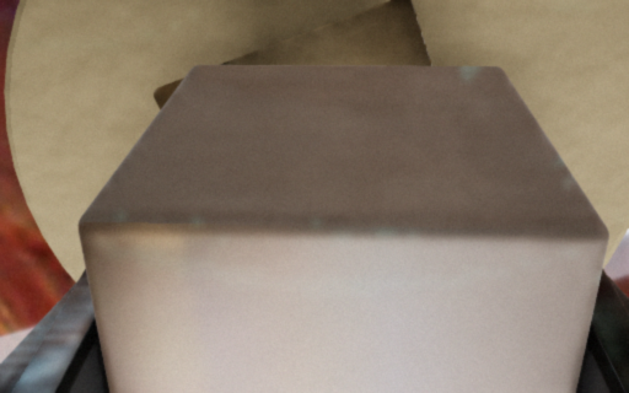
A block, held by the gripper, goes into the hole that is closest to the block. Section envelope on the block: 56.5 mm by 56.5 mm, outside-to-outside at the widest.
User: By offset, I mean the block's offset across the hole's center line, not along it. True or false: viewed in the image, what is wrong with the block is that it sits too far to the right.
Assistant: True
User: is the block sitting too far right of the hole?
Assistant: yes
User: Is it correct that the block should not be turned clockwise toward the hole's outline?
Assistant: Yes
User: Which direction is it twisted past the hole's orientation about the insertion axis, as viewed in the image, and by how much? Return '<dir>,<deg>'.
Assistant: clockwise,21
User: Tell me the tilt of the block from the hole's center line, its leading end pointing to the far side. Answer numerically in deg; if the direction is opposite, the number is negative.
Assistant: 1
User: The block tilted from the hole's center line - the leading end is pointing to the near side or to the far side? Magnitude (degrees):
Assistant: 1° to the far side
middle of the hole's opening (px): (324, 163)
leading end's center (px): (344, 202)
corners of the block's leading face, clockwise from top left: (190, 62), (504, 63), (474, 320), (214, 313)
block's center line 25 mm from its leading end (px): (342, 271)
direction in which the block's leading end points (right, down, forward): [0.05, -0.46, 0.89]
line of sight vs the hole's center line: 25°
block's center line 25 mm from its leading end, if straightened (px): (342, 273)
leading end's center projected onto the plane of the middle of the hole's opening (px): (345, 163)
